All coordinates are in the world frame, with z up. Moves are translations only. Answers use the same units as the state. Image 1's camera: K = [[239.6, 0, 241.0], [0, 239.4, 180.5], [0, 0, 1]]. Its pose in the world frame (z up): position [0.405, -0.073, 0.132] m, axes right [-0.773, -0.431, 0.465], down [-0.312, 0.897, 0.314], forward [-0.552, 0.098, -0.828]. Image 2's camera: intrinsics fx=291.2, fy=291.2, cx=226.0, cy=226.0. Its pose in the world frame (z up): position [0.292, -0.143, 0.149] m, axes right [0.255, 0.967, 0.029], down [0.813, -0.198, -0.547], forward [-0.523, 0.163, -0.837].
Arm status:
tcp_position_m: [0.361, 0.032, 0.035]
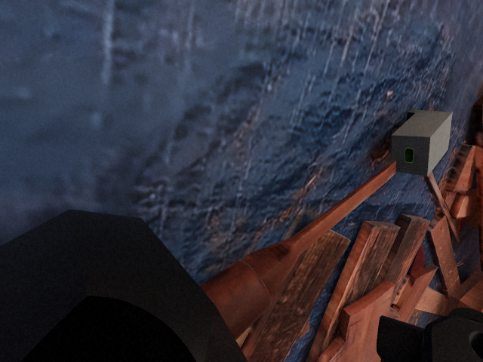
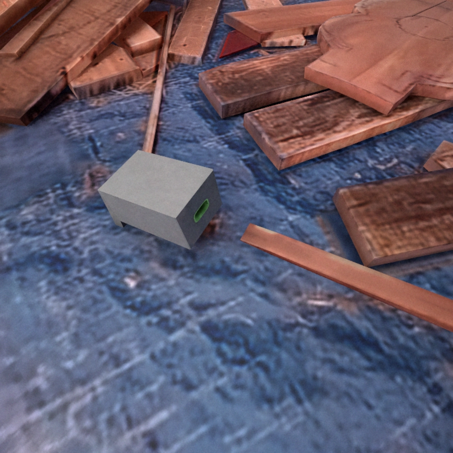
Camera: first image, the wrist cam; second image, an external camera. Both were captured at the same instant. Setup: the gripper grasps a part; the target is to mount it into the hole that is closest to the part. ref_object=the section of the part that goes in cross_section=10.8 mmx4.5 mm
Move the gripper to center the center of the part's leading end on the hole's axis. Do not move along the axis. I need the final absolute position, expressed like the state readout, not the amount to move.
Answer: [0.358, 0.034, 0.035]
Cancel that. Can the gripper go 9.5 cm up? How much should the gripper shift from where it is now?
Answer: [0.000, 0.000, 0.095]
